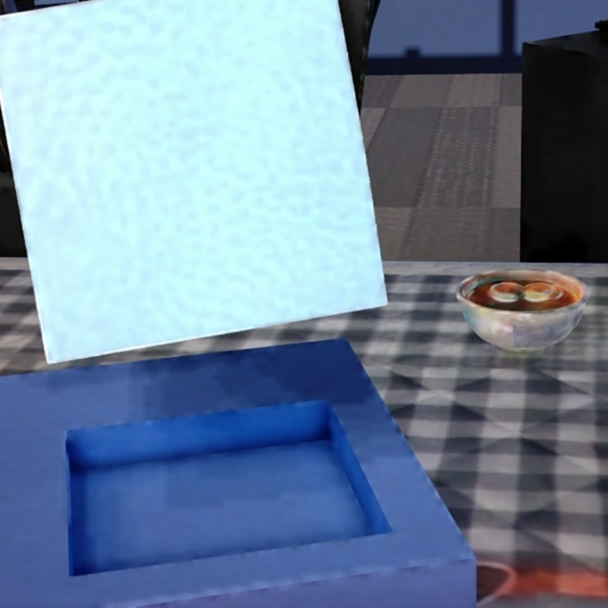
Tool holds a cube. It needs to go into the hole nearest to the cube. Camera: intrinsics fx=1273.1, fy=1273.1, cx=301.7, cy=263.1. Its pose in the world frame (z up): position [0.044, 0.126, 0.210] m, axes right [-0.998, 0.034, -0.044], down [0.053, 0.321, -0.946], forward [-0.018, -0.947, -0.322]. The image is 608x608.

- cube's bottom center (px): (218, 316)
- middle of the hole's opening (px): (214, 476)
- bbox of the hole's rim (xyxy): [65, 399, 393, 577]
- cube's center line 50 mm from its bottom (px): (174, 60)
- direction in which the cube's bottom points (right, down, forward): [0.16, 0.98, 0.07]
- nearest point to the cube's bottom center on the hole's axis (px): (200, 291)
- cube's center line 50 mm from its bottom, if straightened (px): (200, 60)
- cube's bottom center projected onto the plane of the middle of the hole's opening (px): (232, 510)

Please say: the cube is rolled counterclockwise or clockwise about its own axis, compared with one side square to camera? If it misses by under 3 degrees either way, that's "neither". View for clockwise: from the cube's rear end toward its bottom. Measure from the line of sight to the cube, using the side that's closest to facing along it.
neither

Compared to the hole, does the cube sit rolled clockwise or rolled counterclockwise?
clockwise

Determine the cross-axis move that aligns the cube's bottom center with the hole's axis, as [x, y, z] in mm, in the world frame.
[4.1, -15.0, 0.0]

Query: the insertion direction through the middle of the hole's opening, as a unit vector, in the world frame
[0.00, 0.00, -1.00]

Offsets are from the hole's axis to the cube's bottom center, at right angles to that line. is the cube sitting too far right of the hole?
yes

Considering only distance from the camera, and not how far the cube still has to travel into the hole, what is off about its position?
It is too close to the camera

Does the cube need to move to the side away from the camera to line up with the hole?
Yes

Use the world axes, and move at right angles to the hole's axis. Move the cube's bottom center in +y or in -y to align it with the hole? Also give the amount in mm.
-y, 15 mm

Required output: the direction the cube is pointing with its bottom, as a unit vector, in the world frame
[-0.11, 0.25, -0.96]

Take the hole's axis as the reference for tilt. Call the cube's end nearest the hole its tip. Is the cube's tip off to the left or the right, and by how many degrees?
The right, 6°

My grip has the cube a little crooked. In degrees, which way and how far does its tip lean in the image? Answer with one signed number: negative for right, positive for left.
-6°

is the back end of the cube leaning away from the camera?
yes

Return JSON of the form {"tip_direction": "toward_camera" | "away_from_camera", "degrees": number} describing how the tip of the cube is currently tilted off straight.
{"tip_direction": "toward_camera", "degrees": 15}
